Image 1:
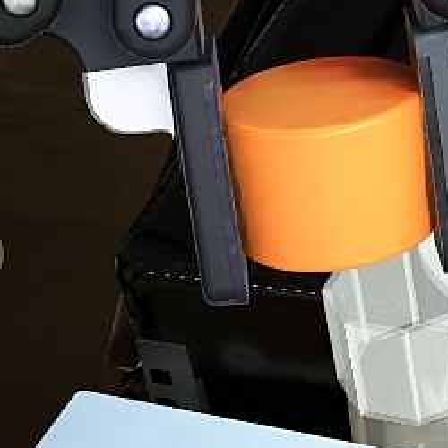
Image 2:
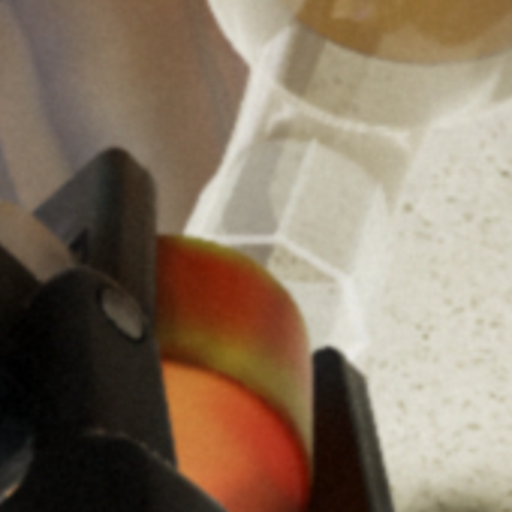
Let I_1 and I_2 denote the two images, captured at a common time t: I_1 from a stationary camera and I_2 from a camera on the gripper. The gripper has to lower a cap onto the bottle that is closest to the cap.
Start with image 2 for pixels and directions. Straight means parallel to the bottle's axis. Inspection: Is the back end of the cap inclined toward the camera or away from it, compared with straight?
The back end is inclined 10.5° toward the camera.

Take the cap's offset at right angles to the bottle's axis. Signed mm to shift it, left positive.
-8 mm

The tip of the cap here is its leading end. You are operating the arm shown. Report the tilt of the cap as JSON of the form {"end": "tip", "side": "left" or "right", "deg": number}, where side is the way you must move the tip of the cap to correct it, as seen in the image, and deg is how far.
{"end": "tip", "side": "right", "deg": 8.3}

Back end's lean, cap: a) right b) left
a

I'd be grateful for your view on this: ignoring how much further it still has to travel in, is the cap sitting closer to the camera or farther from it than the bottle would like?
closer
